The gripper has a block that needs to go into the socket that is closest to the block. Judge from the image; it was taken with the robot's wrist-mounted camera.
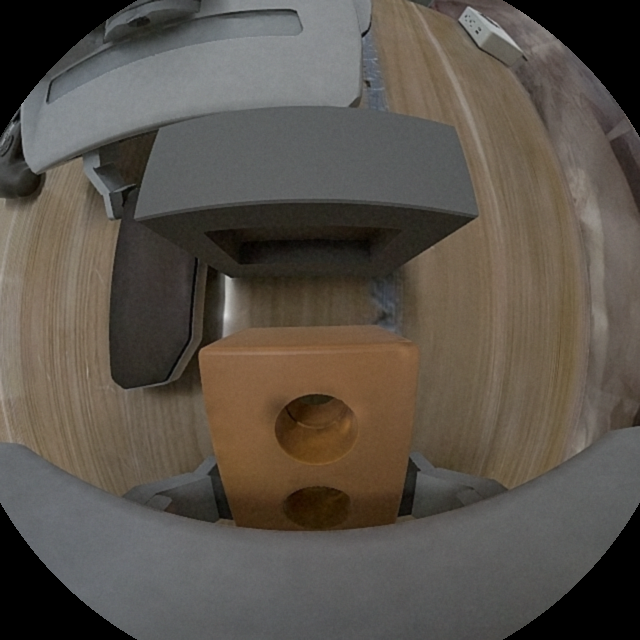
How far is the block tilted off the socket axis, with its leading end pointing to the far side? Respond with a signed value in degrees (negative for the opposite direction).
-6

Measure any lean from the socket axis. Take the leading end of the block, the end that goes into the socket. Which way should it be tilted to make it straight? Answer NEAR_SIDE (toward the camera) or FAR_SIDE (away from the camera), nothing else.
FAR_SIDE

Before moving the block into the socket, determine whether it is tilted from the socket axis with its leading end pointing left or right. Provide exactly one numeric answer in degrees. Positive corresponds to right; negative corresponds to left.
-1

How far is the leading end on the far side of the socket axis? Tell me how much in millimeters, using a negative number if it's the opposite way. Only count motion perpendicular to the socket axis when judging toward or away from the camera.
-9
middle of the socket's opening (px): x=303, y=248
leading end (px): x=309, y=334
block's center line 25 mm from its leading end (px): x=311, y=411
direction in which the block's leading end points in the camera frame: [-0.02, -1.00, -0.09]
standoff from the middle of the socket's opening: 28 mm
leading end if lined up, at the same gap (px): x=303, y=333
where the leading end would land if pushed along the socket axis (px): x=308, y=240
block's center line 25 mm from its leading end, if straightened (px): x=310, y=415
